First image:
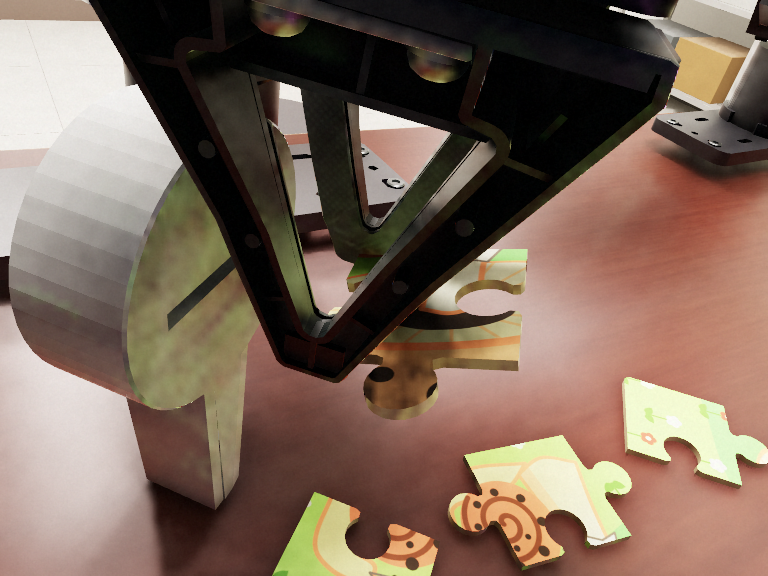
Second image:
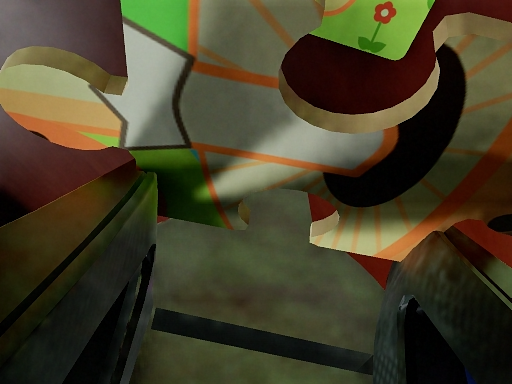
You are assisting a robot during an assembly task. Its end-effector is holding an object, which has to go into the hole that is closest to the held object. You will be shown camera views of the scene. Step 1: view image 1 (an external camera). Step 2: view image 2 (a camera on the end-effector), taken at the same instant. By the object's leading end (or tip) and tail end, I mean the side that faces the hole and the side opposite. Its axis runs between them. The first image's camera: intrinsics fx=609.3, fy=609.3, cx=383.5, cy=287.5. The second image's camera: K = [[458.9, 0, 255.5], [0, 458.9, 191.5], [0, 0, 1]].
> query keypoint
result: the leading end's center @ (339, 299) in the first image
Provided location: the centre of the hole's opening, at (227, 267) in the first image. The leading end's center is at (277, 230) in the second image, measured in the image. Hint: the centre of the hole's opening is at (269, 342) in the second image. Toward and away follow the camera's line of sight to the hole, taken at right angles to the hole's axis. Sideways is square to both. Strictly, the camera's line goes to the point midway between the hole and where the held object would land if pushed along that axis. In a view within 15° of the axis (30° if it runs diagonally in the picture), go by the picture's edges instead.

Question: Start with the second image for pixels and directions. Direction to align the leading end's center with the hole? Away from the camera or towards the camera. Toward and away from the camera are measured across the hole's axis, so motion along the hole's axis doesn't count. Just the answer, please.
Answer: Towards
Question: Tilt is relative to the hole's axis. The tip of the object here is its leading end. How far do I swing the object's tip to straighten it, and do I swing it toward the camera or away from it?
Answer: 19°, toward the camera
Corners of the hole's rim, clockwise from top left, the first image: (167, 314), (274, 216), (273, 231), (168, 331)
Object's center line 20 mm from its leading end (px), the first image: (426, 300)
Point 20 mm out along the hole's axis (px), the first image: (309, 297)
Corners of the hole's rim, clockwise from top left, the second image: (155, 307), (373, 354), (376, 376), (150, 329)
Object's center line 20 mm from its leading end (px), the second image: (314, 156)
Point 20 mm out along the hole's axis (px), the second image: (312, 279)
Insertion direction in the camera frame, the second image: [-0.31, 0.70, 0.64]
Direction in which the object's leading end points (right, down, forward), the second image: [-0.17, 0.49, 0.85]
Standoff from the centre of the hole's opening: 24 mm
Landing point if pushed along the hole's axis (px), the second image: (232, 314)
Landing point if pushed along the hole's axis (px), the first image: (244, 265)
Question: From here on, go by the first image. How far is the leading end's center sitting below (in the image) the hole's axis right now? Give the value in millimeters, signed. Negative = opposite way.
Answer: -2
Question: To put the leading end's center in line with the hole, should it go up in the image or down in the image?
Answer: Down
